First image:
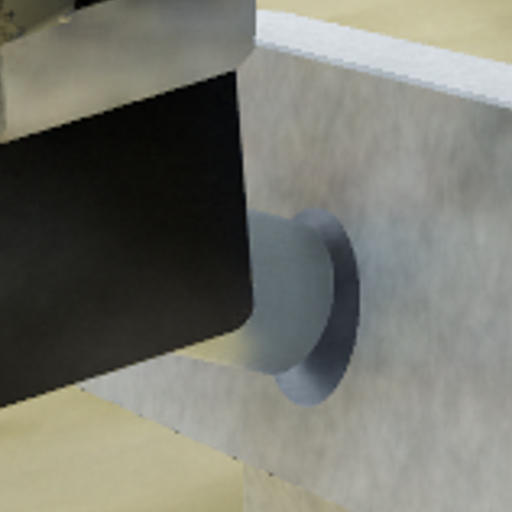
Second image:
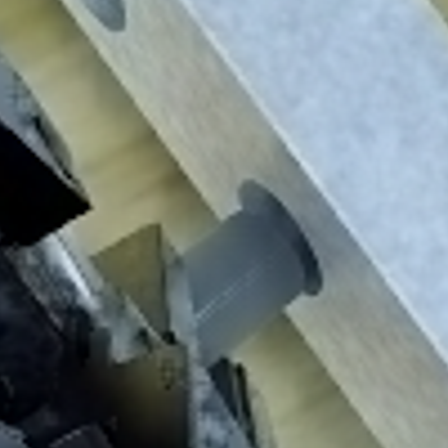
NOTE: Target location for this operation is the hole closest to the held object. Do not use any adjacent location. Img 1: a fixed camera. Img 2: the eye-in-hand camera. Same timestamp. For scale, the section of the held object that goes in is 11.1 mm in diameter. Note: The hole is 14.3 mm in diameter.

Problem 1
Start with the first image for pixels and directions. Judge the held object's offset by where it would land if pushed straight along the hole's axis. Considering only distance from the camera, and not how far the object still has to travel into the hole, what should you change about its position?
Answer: Move it farther from the camera

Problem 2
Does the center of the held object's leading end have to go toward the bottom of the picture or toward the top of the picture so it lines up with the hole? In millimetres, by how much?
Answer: 0 mm

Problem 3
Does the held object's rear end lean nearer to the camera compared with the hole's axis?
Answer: yes
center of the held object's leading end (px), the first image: [289, 299]
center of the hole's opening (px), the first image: [310, 306]
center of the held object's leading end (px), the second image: [268, 252]
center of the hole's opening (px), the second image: [279, 238]
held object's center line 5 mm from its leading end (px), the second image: [235, 279]
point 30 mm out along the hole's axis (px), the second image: [41, 394]
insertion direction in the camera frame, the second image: [0.80, -0.52, 0.29]
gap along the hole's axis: 2 mm
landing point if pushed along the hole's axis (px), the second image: [284, 242]
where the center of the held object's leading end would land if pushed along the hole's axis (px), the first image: [315, 300]

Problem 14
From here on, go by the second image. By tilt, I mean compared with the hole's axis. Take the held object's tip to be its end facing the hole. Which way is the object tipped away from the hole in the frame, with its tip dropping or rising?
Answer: rising

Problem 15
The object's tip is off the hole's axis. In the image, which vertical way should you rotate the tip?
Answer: Down
